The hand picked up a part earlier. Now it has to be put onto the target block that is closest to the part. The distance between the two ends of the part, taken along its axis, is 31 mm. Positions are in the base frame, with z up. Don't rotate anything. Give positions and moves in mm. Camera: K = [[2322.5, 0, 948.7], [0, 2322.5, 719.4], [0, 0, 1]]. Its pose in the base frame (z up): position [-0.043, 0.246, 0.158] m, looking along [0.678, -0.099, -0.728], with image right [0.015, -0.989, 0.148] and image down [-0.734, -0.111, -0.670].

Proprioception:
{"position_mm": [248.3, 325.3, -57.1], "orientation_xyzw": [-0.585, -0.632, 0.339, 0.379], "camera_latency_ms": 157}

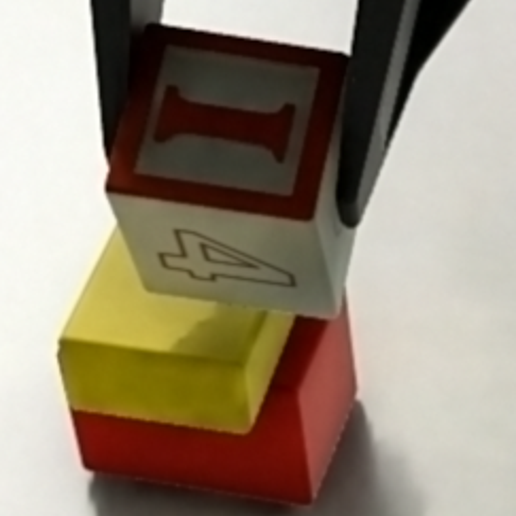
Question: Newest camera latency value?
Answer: 157 ms
